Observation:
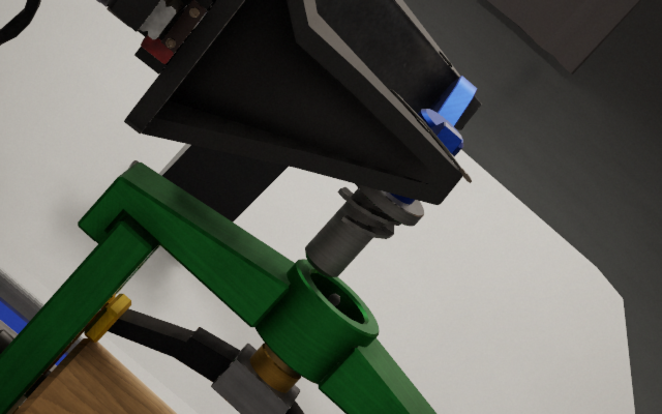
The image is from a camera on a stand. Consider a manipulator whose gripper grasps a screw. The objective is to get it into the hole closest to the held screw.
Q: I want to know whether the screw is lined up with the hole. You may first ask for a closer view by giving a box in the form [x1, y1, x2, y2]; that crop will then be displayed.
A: [220, 140, 440, 360]
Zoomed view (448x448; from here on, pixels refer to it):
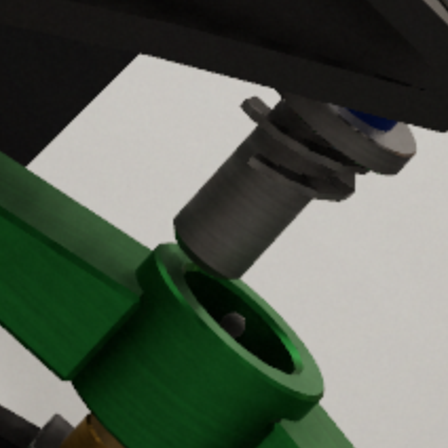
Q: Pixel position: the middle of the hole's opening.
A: [242, 318]
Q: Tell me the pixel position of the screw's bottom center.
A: [200, 255]
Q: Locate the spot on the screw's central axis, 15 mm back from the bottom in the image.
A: [273, 175]
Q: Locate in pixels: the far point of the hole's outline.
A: [256, 303]
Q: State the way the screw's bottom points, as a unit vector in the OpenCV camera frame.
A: [-0.64, 0.71, 0.28]
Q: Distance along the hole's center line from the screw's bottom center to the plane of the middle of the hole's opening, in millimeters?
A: 2.9 mm
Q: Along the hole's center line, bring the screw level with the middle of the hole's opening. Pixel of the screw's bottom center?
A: [186, 270]
